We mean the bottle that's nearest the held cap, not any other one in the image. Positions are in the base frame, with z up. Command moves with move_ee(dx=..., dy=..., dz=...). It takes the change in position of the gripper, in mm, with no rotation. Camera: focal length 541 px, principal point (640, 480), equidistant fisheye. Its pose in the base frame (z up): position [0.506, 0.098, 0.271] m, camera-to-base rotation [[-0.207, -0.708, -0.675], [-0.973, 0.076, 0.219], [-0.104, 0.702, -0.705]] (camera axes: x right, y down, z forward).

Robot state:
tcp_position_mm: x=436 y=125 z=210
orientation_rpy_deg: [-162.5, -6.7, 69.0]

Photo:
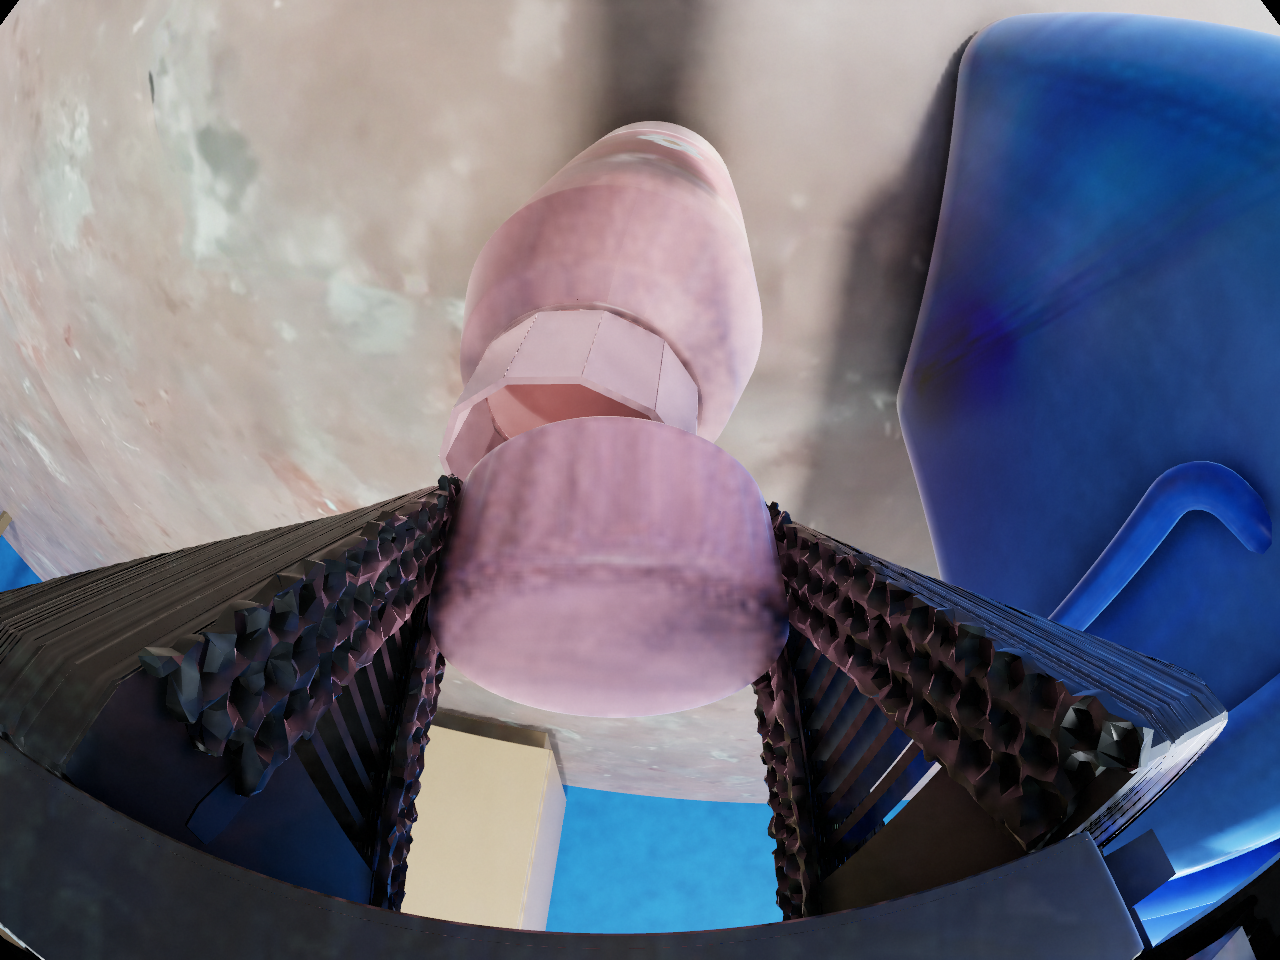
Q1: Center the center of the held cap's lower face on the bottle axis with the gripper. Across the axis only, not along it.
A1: move_ee(dx=5, dy=9, dz=0)
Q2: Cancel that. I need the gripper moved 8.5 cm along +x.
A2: move_ee(dx=85, dy=0, dz=0)
